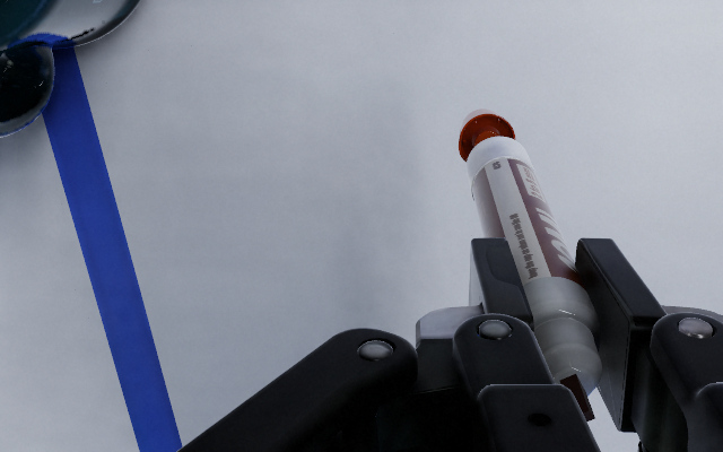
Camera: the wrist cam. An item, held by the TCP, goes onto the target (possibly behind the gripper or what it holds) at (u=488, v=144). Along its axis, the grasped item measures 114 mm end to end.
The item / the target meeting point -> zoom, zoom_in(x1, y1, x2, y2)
zoom_in(430, 100, 560, 230)
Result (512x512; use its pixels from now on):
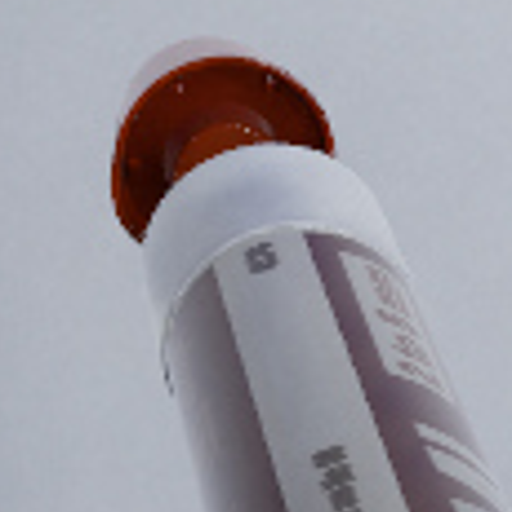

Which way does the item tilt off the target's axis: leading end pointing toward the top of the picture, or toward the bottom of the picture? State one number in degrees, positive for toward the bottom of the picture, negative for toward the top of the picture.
-9

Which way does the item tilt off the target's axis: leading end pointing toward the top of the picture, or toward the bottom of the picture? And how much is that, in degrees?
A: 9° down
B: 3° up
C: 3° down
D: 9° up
D

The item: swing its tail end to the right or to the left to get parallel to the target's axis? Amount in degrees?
Left, 2°

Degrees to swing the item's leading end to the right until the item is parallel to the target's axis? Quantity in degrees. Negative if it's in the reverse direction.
2

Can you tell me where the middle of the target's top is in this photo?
(230, 177)

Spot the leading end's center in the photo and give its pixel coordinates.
(264, 258)

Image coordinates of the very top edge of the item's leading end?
(272, 141)

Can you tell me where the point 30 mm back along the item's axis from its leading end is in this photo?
(322, 427)

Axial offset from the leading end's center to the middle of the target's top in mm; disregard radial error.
Unclear from nearly end-on: roughly 18 to 46 mm. A side view would help.

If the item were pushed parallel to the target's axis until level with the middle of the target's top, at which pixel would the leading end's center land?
(228, 177)
